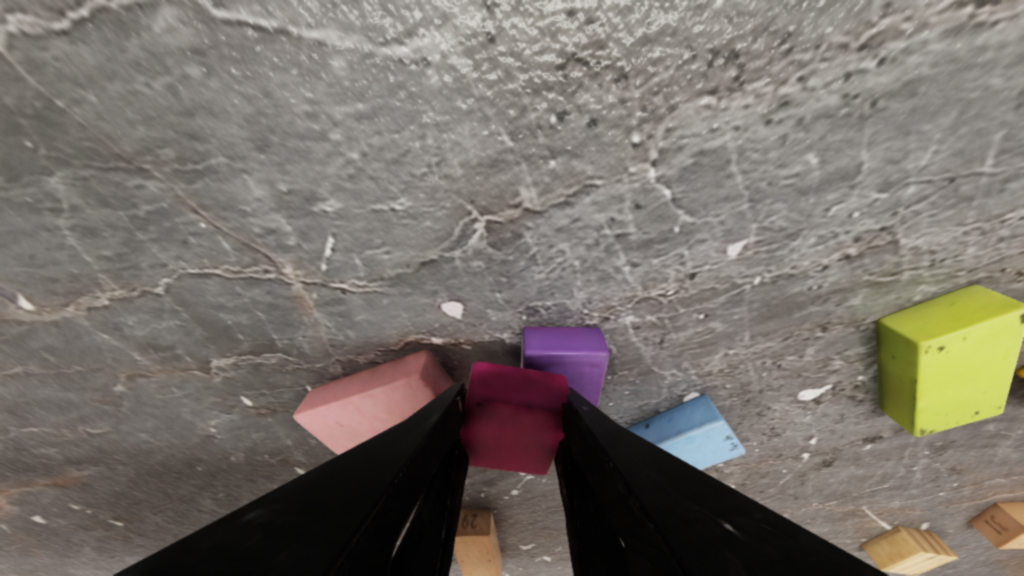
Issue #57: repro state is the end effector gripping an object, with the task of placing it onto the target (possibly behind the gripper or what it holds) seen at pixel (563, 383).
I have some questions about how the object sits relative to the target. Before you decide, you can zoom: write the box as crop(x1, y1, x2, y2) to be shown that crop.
crop(330, 150, 710, 530)
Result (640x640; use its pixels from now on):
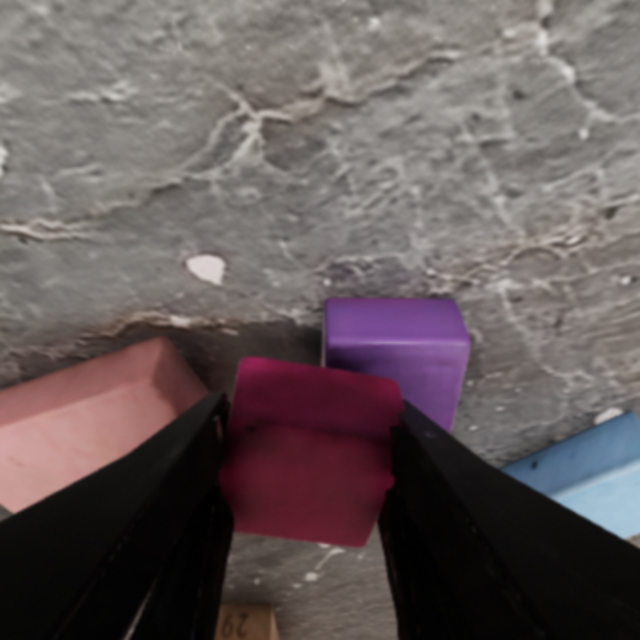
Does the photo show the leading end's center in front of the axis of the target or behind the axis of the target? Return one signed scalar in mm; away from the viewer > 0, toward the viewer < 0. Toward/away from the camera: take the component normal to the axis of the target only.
-4.8
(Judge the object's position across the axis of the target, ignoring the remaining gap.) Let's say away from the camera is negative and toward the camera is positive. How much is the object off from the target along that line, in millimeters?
+4.8 mm
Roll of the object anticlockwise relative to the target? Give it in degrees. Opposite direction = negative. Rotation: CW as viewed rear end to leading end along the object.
-11
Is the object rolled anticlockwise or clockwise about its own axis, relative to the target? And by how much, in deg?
clockwise, 11°
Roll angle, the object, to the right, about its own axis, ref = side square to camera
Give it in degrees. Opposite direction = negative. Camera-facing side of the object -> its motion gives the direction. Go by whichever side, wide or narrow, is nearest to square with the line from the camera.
11
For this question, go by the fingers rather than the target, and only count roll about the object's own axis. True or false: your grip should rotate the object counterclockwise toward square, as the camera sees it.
True
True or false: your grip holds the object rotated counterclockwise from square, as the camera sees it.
False
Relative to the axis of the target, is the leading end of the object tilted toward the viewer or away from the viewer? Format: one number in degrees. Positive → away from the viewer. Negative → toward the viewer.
2
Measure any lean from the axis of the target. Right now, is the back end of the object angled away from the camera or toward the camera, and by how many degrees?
Toward the camera, 2 degrees
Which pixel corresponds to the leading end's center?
(305, 421)
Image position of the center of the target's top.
(392, 392)
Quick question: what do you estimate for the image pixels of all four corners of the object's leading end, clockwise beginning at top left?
(241, 351), (400, 377), (359, 480), (219, 460)
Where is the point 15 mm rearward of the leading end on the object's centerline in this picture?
(304, 489)
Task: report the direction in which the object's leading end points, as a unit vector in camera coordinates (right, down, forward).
[0.00, -0.48, 0.88]
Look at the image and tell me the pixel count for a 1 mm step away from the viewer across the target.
3.2
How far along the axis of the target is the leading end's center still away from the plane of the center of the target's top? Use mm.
10.1 mm
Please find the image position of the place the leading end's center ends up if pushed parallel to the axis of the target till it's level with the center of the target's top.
(305, 383)
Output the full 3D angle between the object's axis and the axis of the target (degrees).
2°
